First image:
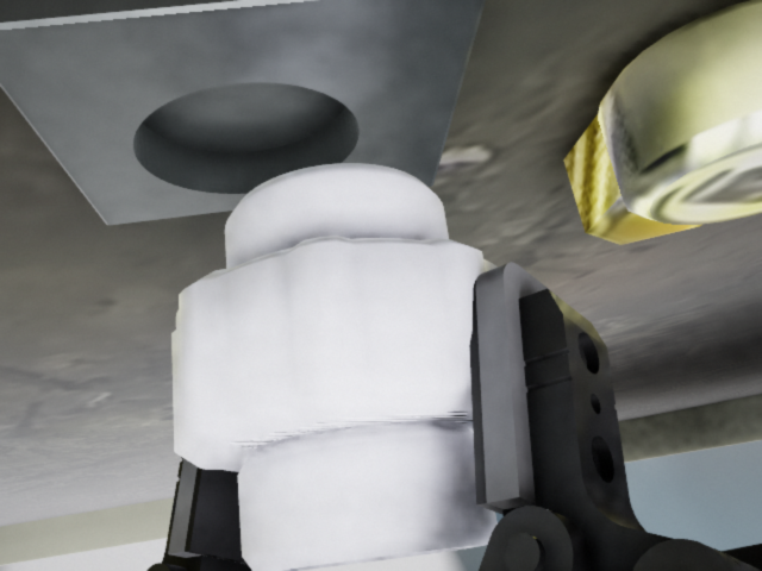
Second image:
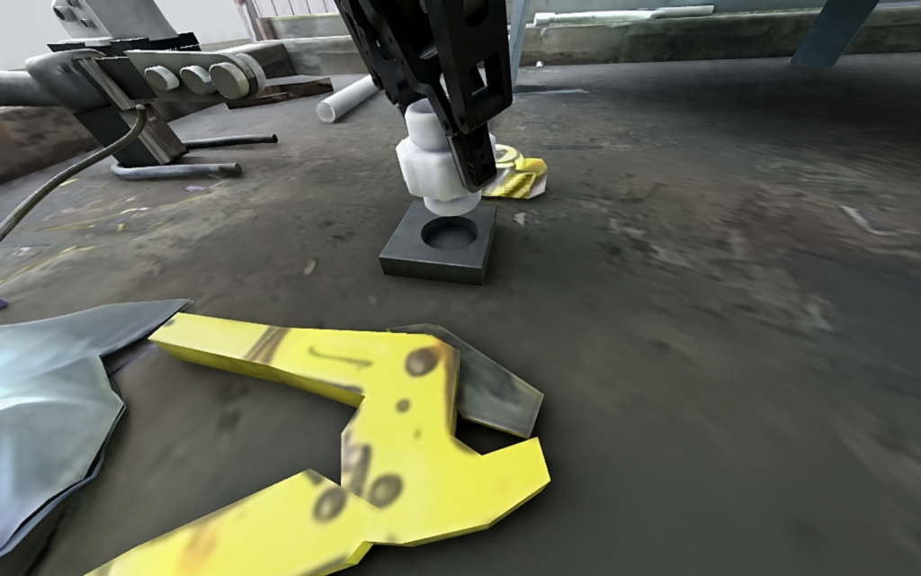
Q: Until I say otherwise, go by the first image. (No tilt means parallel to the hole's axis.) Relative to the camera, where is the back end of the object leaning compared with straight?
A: Toward the camera
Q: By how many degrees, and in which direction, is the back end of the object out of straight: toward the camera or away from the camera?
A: 3.6°, toward the camera
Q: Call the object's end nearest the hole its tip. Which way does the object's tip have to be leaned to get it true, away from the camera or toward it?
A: Toward
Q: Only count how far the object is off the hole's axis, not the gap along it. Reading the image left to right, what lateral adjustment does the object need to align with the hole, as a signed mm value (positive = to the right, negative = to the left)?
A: -15.0 mm
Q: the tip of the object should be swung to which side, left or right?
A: left
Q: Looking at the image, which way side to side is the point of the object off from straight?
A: Right
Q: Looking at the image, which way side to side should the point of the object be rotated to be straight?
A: Left
